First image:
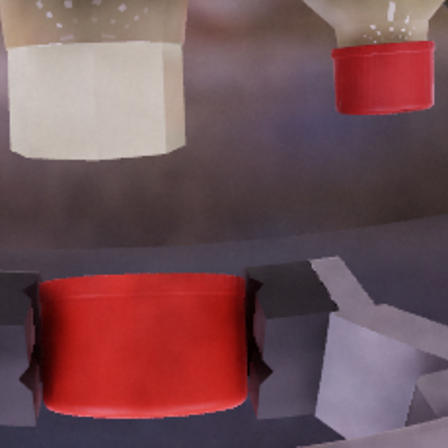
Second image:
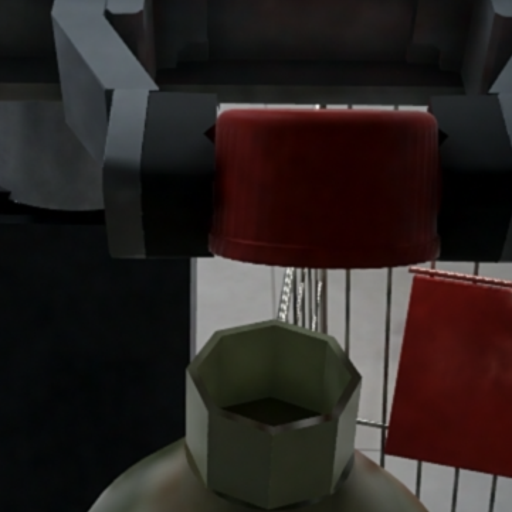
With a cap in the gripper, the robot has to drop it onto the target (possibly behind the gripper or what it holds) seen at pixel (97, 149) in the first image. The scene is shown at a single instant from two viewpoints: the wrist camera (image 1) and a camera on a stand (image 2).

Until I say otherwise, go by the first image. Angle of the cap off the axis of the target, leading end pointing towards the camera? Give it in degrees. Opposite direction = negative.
-26
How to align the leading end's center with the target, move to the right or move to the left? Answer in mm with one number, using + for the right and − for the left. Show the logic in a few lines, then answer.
Leading end at [141, 286], target at [97, 149]
Gap along the axis ≈ 21.4 mm
Pushed straight on, it lands at [136, 148]
Its miss has a component of 39.7 px to the right
Scale that way ≈ 6.88 px/mm
Offset = 39.7 / 6.88 = 5.8 mm
Final answer: -5.8
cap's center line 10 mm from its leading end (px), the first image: [143, 351]
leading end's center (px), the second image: [322, 251]
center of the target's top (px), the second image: [272, 372]
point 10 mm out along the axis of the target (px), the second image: [276, 318]
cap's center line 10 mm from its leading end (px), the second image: [324, 177]
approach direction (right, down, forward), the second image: [-0.01, 0.84, 0.54]
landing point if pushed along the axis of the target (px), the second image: [312, 372]
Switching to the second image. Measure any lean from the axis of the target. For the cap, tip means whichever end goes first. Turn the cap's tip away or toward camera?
away
